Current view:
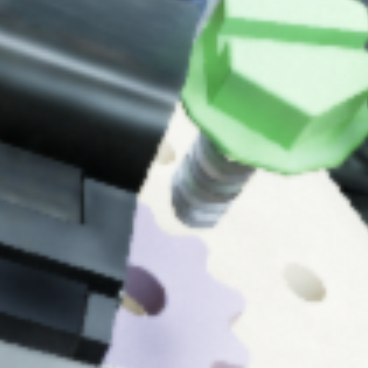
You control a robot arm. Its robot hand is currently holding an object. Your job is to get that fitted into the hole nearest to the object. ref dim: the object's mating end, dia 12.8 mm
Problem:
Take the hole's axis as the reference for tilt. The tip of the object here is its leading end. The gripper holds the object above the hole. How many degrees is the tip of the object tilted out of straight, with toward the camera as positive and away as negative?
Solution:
-26°
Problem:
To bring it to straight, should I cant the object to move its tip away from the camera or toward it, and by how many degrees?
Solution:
Tip toward the camera, 26°
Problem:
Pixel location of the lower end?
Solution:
(197,203)
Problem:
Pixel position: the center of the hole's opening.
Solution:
(137,289)
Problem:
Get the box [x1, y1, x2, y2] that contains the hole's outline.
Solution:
[108, 263, 166, 316]
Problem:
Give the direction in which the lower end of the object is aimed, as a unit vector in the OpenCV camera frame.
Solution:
[-0.32, 0.57, 0.75]
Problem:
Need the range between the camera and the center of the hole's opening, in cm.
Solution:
22.9 cm
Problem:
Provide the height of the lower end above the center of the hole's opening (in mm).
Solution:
25.5 mm
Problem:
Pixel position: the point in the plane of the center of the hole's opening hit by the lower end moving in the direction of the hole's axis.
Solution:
(138,291)
